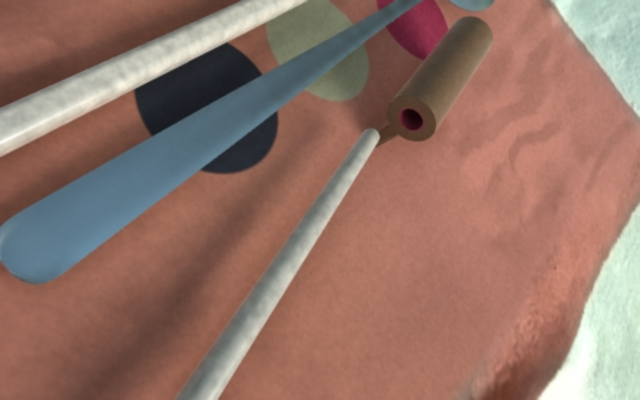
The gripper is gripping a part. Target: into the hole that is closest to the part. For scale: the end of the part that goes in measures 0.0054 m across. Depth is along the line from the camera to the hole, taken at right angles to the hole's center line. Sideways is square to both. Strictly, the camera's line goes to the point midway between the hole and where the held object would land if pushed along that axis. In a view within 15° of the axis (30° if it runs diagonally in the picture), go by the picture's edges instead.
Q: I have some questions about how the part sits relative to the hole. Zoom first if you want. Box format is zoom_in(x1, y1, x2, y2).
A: zoom_in(300, 90, 440, 230)
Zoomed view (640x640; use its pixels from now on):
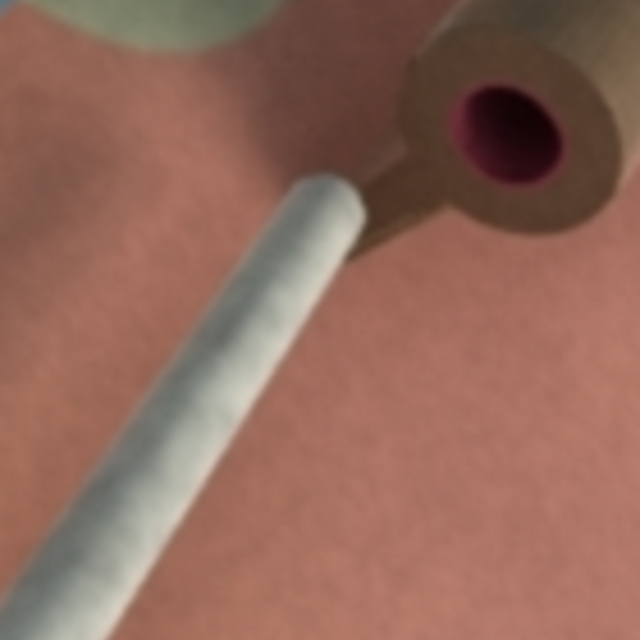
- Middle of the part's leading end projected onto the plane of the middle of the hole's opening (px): [387, 129]
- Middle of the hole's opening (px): [507, 135]
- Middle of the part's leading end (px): [333, 199]

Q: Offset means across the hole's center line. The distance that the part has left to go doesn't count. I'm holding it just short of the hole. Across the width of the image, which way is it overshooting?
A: To the left.

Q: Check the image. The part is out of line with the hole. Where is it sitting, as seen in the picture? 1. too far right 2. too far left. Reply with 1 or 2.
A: 2

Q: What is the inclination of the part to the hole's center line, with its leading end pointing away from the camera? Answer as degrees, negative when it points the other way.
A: 0

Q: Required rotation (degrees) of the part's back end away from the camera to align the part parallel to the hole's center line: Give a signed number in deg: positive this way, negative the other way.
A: 0
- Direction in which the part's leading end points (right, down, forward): [0.45, -0.66, 0.60]
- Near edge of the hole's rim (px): [536, 100]
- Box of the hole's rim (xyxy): [454, 86, 562, 184]

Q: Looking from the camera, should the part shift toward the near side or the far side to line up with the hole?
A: Near side

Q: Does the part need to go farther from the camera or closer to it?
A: Closer to the camera, by 5.1 mm.
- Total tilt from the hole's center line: 3 degrees
